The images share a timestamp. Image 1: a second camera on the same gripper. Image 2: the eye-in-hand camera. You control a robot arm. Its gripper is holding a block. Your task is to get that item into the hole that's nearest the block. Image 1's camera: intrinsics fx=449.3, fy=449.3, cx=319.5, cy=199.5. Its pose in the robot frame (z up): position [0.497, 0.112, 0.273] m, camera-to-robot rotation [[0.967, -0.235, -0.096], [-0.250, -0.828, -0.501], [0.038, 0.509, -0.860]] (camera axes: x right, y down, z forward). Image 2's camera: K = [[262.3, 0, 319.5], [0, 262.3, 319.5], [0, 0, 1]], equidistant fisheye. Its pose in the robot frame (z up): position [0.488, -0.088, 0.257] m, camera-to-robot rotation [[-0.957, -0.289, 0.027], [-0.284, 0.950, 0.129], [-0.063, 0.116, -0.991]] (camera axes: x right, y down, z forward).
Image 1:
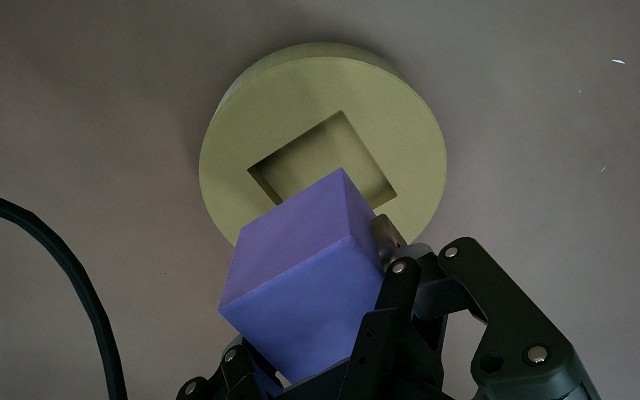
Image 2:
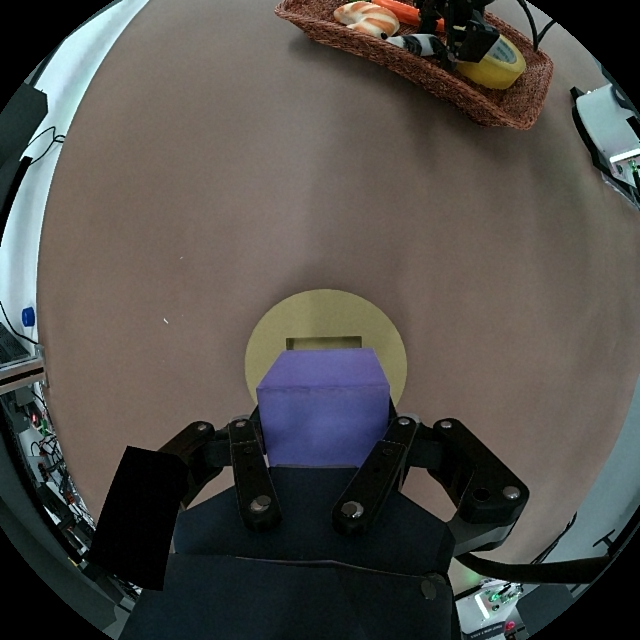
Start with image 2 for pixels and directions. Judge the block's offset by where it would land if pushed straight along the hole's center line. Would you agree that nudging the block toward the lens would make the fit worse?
Yes
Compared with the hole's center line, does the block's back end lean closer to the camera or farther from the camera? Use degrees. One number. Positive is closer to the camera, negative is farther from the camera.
-3
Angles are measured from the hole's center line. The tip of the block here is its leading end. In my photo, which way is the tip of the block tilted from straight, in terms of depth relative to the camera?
Toward the camera
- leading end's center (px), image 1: (323, 242)
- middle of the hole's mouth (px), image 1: (324, 183)
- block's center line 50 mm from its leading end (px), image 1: (326, 308)
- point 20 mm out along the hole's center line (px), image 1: (325, 200)
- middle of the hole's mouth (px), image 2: (324, 374)
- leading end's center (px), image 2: (329, 391)
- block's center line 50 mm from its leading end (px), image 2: (325, 432)
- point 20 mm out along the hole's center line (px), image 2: (323, 381)
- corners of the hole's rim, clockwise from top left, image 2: (285, 337), (361, 335), (361, 406), (290, 407)
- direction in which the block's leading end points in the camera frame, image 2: [0.07, -0.17, 0.98]
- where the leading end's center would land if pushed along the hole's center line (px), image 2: (330, 369)
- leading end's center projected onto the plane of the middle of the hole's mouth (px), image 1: (320, 192)
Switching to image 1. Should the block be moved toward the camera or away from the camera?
toward the camera
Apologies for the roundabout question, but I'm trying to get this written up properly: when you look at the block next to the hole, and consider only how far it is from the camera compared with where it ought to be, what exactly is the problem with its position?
It's too far from the camera
